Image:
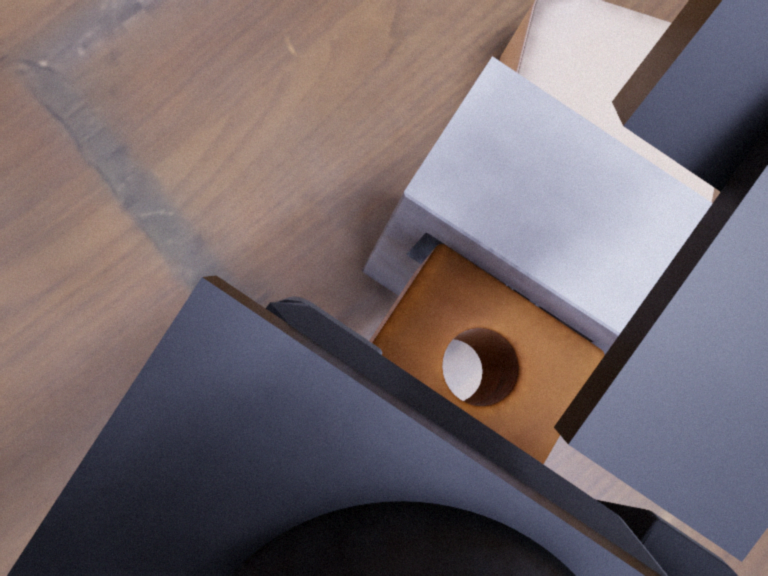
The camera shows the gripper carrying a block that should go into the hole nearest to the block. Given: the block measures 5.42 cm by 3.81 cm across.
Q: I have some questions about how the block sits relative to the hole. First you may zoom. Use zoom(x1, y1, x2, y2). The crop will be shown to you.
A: zoom(280, 120, 700, 540)
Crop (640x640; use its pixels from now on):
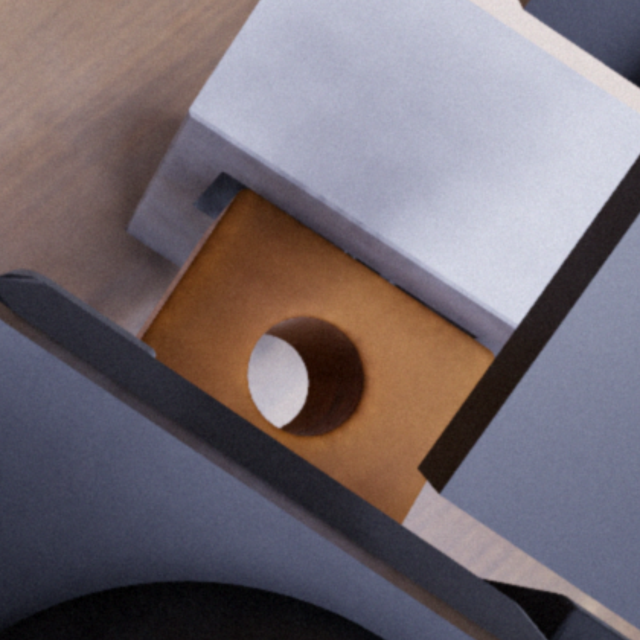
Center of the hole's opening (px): [321, 265]
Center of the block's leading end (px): [340, 283]
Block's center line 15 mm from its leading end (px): [300, 347]
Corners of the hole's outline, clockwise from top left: [222, 170], [479, 338], [402, 341], [192, 205]
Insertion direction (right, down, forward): [0.53, -0.83, 0.14]
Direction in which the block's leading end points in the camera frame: [0.55, -0.81, 0.19]
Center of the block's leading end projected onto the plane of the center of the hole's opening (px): [345, 276]
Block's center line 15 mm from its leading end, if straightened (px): [301, 348]

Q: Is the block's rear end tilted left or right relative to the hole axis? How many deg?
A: 1° left

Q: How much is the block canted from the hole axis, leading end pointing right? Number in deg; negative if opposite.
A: 1

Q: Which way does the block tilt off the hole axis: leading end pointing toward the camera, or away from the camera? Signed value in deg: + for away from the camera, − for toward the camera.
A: 3

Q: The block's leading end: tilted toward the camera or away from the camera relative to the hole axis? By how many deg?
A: 3° away

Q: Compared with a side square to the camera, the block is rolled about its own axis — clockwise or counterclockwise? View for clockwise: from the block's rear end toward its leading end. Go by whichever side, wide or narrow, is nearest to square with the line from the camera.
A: Clockwise
